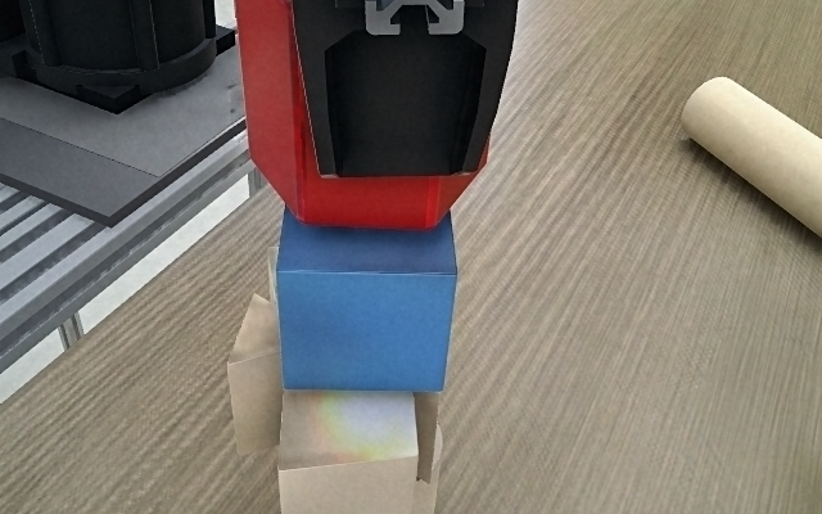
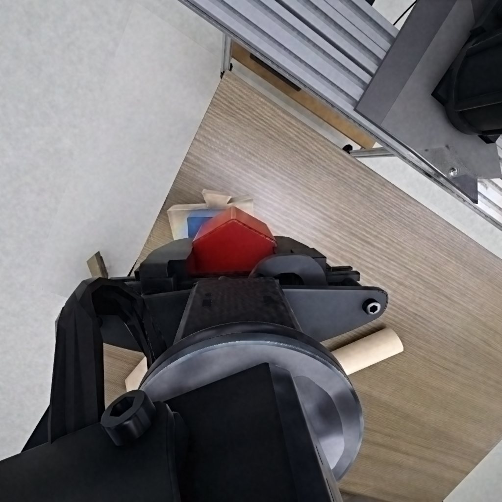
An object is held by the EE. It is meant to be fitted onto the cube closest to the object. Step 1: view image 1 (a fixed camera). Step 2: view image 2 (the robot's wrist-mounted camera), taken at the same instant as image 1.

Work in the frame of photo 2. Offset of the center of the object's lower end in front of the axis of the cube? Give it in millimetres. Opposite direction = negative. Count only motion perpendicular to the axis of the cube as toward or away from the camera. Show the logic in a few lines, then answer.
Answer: Photo 2: leading end at (234, 242), cube at (213, 241)
Photo 1: leading end at (368, 160), cube at (368, 218)
Let g be the gap along the axis, d the offset away from photo 2's camera, and s the offset to the right in photo 2
s ≈ 12.8 mm
In photo 2 it looks 0.0 mm out along the axis: 0.27 g + 0.95 d - 0.14 s = 0.0
In photo 1 it looks 10.9 mm out along the axis: 0.8 g + 0.04 d + 0.6 s = 10.9
Solving: g = 4.0 mm, d = 0.8 mm
So: -0.8
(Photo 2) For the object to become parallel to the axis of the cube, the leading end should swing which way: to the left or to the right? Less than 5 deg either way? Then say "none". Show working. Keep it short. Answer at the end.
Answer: Leading end at (234, 242)
30 mm back along its center line: (234, 258)
If it were straight, that would be at (237, 258)
The difference has a component of 3.4 px to the left
At about 1.97 px/mm, that's 3.4 / 1.97 = 1.7 mm
Its tail end leans asin(1.7 / 30) = 3° that way, so its leading end points to the right
So: none
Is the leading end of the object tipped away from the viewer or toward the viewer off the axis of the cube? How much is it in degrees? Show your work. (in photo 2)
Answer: Leading end at (234, 242)
30 mm back along its center line: (234, 258)
If it were straight, that would be at (237, 258)
The difference has a component of 0.5 px toward the viewer
At about 1.85 px/mm, that's 0.5 / 1.85 = 0.3 mm
Its tail end leans asin(0.3 / 30) = 1° that way, so its leading end points away from the viewer
So: away, 1 deg
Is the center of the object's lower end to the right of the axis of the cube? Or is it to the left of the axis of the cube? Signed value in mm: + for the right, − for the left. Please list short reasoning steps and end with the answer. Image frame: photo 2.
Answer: Leading end at (234, 242), cube at (213, 241)
Gap along the axis ≈ 3.9 mm
Pushed straight on, it lands at (233, 240)
Its miss has a component of 20.6 px to the right
Scale that way ≈ 1.61 px/mm
Offset = 20.6 / 1.61 = 12.8 mm
So: 12.8
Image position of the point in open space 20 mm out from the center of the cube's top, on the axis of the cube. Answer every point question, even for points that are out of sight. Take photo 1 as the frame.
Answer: (371, 121)
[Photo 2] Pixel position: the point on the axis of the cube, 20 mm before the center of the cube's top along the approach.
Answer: (212, 251)
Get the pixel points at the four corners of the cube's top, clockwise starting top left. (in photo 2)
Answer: (186, 217), (236, 216), (237, 263), (189, 265)
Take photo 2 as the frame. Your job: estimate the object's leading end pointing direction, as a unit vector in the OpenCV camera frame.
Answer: [-0.07, -0.30, 0.95]
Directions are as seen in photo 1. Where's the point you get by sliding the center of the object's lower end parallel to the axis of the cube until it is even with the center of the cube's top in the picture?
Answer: (368, 178)
